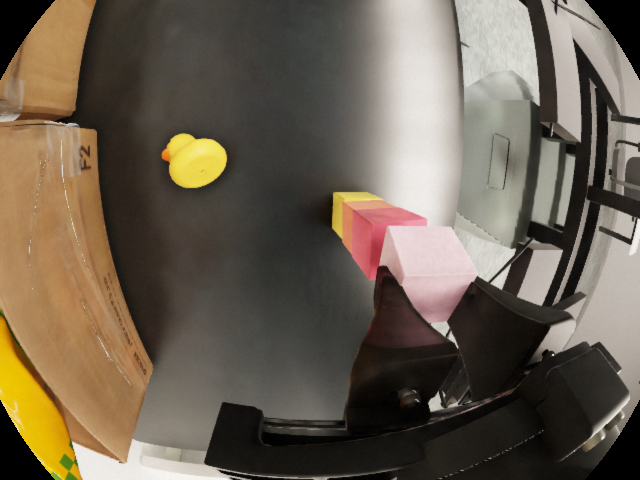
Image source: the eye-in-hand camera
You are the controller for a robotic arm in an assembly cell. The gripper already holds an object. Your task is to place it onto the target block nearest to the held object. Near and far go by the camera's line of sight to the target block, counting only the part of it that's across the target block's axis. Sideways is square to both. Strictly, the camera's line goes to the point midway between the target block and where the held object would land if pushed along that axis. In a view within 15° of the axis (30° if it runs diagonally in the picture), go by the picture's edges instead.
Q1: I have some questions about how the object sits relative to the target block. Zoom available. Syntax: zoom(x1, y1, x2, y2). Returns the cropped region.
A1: zoom(370, 180, 520, 330)
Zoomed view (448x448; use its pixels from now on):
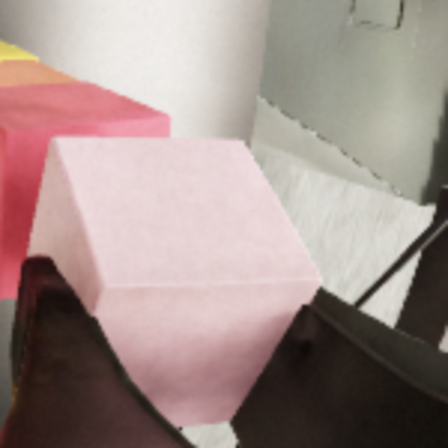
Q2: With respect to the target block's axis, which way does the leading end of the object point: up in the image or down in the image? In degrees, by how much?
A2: 22° up
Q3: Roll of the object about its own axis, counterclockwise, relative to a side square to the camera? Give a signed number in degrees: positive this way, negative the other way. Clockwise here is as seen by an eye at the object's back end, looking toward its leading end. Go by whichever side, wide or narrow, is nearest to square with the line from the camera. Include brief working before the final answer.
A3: Across its leading end, its midline runs from [33, 216] to [214, 215]
Square to the camera, that would run from [38, 253] to [217, 177]
So it's rolled about 30° clockwise
Final answer: -30
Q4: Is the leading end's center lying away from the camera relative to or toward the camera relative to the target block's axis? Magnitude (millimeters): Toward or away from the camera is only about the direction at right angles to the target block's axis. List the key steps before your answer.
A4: Leading end at [128, 216], target block at [88, 209]
Gap along the axis ≈ 14.2 mm
Pushed straight on, it lands at [90, 188]
Its miss has a component of 10.2 px toward the camera
Scale that way ≈ 4.11 px/mm
Offset = 10.2 / 4.11 = 2.5 mm
Final answer: 2.5 mm toward
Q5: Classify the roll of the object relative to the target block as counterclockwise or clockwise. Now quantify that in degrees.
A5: 0°
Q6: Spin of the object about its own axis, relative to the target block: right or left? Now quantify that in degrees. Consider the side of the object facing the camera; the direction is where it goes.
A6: 0°
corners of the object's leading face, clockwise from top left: [49, 132], [243, 137], [188, 282], [18, 286]
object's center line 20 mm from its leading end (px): [159, 299]
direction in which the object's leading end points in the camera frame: [0.02, -0.62, 0.79]
